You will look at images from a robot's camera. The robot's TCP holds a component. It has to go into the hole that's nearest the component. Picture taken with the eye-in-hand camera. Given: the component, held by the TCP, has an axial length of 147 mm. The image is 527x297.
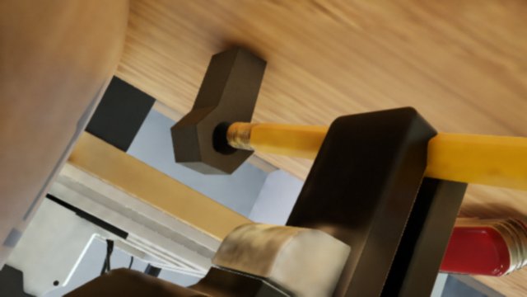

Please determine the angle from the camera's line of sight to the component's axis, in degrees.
28

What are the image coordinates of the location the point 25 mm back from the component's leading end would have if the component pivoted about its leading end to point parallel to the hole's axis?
[290, 130]

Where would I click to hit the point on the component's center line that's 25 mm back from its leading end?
[285, 140]

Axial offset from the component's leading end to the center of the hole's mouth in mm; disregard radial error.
14.8 mm

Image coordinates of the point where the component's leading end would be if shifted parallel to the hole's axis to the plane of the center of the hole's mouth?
[212, 137]

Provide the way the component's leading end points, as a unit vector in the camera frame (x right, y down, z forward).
[-0.51, -0.07, 0.86]

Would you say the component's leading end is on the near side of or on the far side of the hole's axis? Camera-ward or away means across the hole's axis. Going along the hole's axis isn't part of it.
Near side

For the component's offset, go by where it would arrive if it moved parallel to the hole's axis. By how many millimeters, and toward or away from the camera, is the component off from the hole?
4.9 mm toward the camera.

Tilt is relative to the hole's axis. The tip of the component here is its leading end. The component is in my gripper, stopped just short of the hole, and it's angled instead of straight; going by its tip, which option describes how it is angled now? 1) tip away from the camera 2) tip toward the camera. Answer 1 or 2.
1

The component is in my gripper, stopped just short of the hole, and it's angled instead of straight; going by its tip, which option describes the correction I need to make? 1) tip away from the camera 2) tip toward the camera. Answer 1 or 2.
2

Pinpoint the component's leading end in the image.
[237, 135]

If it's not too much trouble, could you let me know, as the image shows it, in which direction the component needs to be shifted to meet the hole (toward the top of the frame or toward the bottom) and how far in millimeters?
Toward the bottom of the frame, 0.7 mm

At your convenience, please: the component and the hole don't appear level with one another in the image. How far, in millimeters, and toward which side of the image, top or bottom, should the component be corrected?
Toward the bottom, 0.7 mm

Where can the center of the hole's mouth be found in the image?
[226, 138]
